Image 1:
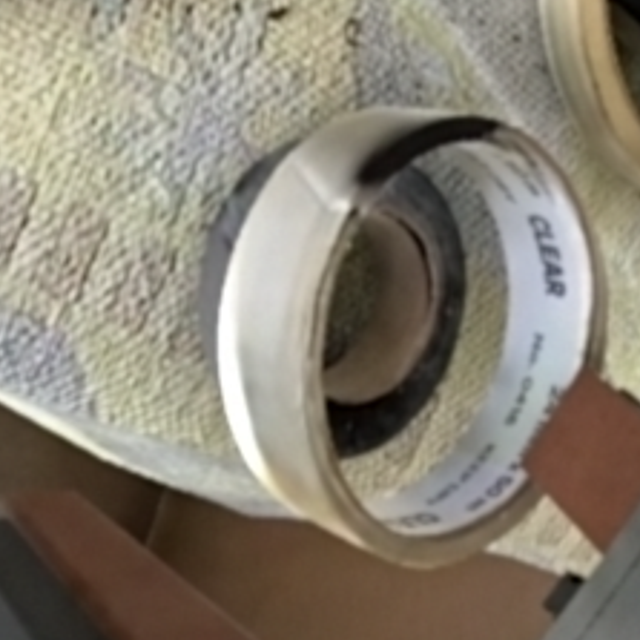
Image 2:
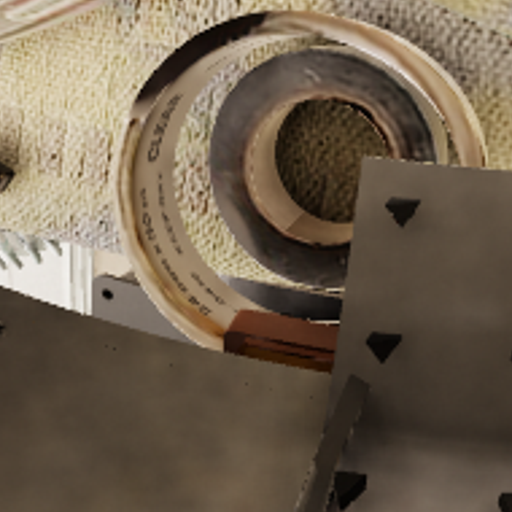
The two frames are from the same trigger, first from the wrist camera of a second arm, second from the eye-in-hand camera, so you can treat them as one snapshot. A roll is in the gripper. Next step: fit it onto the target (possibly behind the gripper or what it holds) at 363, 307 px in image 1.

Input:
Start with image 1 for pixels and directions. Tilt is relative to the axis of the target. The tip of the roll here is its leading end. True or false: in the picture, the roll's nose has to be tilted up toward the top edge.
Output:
True

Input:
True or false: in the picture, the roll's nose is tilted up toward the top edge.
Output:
False

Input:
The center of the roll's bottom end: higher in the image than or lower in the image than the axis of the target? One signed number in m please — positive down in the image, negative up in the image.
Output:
0.0008
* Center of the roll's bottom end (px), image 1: (386, 318)
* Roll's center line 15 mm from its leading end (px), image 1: (431, 330)
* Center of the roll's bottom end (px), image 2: (314, 179)
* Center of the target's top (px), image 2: (319, 171)
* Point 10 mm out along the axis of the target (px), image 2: (311, 177)
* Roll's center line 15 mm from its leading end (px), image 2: (301, 187)
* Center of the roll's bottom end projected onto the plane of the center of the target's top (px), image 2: (321, 174)
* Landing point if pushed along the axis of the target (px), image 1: (364, 311)
